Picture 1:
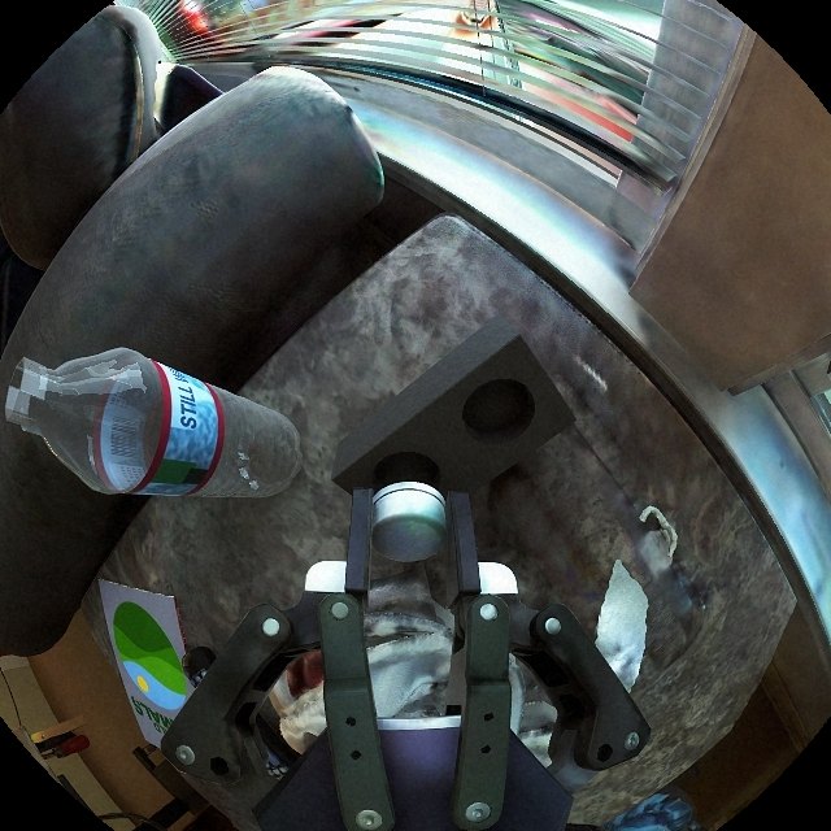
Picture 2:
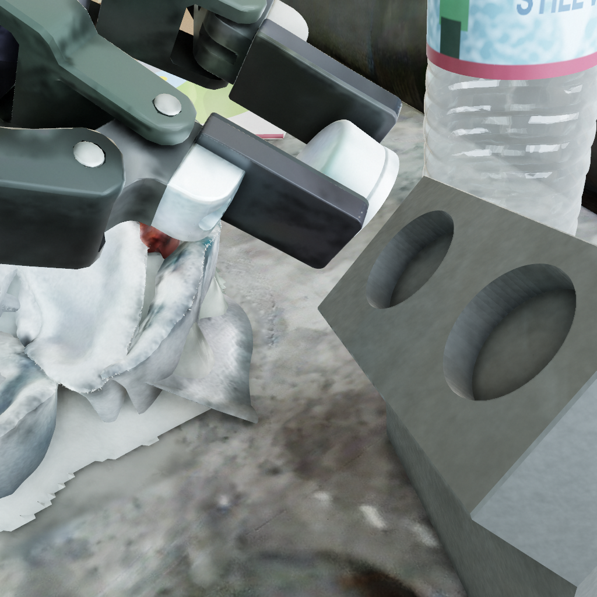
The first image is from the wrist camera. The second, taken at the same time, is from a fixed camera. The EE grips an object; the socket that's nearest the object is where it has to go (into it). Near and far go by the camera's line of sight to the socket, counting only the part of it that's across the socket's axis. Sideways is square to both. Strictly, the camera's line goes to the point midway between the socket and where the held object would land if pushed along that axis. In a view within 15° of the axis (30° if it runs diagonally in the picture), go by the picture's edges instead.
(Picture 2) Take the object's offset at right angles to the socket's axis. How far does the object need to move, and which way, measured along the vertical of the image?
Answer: 2.6 mm toward the bottom
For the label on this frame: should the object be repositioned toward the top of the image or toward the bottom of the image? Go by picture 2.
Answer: Bottom
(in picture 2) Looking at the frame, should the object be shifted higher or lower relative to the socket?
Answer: Lower
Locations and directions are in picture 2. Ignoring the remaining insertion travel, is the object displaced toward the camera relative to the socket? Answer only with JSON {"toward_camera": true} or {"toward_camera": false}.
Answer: {"toward_camera": true}
